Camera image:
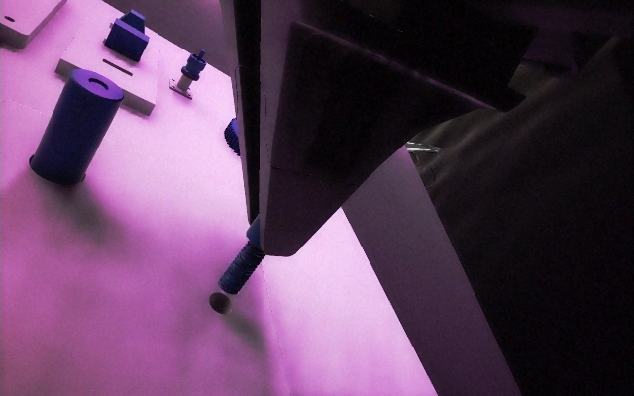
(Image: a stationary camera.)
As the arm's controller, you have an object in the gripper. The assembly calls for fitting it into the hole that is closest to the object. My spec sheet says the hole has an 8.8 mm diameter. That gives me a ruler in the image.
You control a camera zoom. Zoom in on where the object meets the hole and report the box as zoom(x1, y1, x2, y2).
zoom(170, 240, 280, 350)
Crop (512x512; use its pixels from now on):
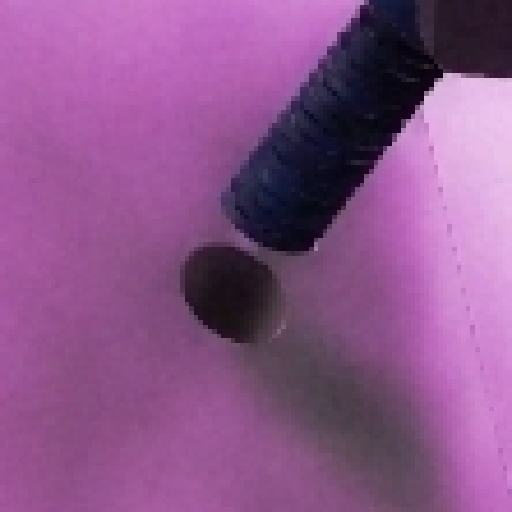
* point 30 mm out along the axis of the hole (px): (457, 32)
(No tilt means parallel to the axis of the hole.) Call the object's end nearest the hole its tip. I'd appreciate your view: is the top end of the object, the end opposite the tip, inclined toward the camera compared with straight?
No
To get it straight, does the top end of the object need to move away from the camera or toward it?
Toward
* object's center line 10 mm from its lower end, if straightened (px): (339, 134)
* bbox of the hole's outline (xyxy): [183, 245, 287, 342]
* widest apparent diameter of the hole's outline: 116 px
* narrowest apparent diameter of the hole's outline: 83 px
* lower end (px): (267, 220)
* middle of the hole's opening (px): (236, 292)
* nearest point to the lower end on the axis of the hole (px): (285, 234)
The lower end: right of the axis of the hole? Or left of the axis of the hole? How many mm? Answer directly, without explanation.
2 mm left
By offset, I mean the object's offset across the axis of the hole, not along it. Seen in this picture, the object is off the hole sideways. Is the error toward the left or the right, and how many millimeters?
Toward the left, 2 mm
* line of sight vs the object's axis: 62.8°
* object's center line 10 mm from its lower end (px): (344, 117)
